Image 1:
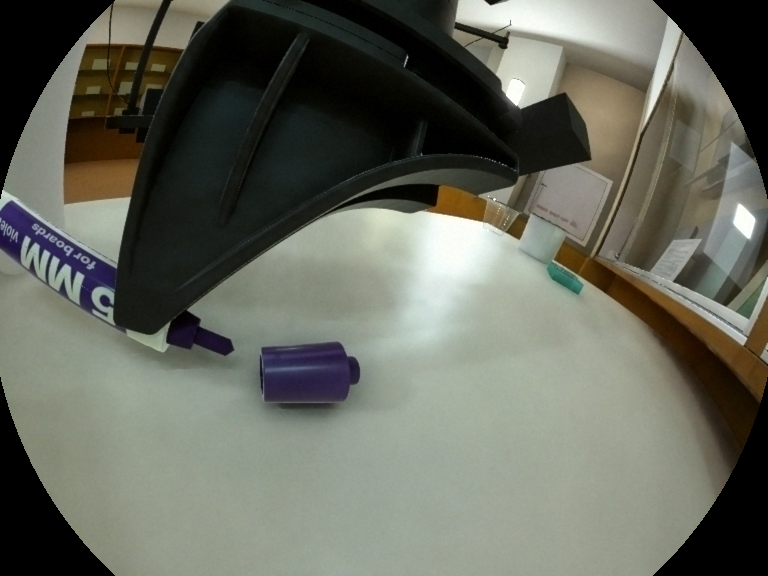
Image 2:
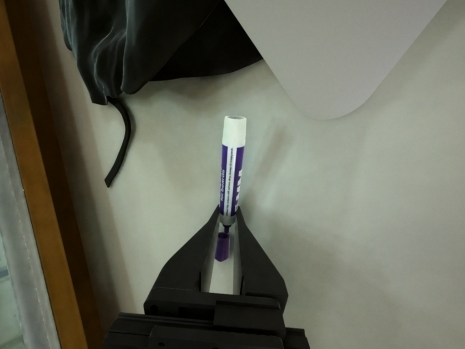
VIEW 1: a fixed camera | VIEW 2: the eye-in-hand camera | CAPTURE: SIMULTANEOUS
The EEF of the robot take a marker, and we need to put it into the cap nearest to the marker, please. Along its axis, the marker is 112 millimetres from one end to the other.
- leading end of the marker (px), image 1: (234,350)
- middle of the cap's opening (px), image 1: (261,374)
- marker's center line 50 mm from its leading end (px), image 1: (87,279)
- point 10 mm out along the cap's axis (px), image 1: (225,374)
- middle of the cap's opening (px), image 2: (222,235)
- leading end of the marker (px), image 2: (226,232)
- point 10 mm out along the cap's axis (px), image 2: (223,227)
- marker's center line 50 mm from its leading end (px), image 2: (229,193)
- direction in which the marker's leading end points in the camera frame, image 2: [-0.07, 0.87, 0.49]
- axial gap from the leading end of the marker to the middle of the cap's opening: 7.4 mm
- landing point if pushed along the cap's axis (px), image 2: (225,239)
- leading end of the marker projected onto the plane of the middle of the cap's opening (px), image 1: (259,350)
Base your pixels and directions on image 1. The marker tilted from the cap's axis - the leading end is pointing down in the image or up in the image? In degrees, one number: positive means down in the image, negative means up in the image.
18
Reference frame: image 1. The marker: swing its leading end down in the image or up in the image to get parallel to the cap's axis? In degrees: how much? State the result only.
up, 18 degrees
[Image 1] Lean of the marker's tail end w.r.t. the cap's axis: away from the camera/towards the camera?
towards
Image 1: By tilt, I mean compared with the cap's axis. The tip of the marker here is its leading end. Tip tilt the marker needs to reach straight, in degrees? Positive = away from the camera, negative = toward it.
-7°
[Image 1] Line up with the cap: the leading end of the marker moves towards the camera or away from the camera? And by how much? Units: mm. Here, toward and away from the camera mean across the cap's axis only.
towards, 1.8 mm
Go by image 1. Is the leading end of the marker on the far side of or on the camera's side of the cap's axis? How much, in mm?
far side, 1.8 mm
